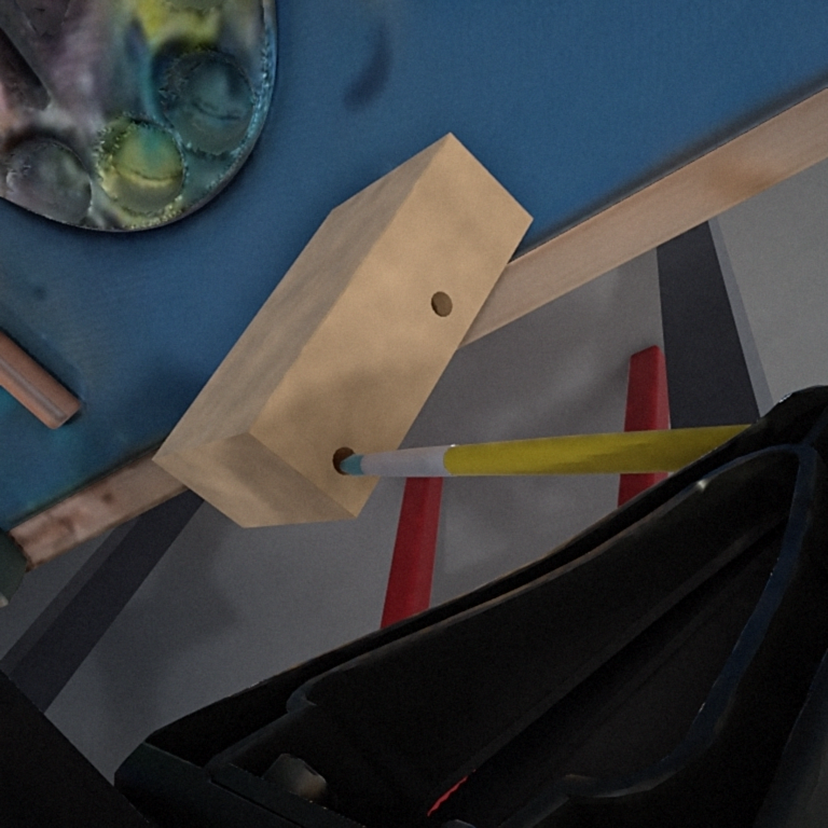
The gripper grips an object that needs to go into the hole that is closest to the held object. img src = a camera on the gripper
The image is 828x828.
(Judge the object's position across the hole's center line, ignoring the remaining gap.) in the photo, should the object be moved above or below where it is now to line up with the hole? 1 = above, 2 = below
1
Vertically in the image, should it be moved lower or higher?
Higher
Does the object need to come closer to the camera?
No.
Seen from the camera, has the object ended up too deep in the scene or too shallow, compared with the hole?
Too shallow
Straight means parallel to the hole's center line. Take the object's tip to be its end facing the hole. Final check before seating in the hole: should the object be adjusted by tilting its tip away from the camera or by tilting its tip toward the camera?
It should be adjusted by tilting its tip 3° toward the camera.
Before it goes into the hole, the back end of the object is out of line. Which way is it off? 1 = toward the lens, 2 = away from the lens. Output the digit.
1
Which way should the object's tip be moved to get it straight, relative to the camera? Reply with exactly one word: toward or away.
toward
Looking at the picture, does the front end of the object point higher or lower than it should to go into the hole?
higher
